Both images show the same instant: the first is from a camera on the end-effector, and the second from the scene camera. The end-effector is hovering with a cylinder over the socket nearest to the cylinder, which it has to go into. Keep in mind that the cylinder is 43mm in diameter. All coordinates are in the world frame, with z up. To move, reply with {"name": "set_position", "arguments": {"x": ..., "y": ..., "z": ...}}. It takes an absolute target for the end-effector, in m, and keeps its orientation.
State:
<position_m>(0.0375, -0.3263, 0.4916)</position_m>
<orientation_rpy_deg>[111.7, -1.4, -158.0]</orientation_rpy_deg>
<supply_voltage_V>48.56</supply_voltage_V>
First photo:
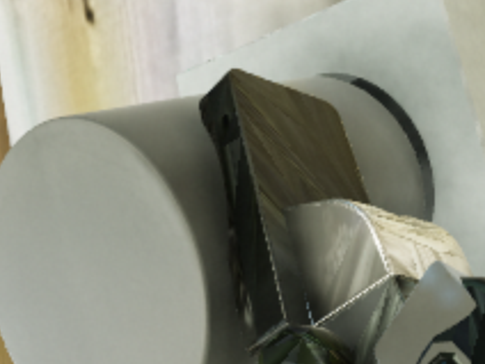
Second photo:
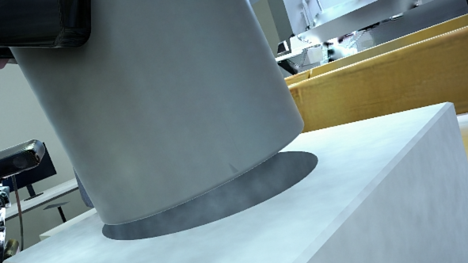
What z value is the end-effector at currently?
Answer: 0.4916
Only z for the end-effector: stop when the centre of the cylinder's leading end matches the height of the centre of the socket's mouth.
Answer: {"name": "set_position", "arguments": {"x": 0.0375, "y": -0.3263, "z": 0.4878}}
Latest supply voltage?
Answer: 48.56 V
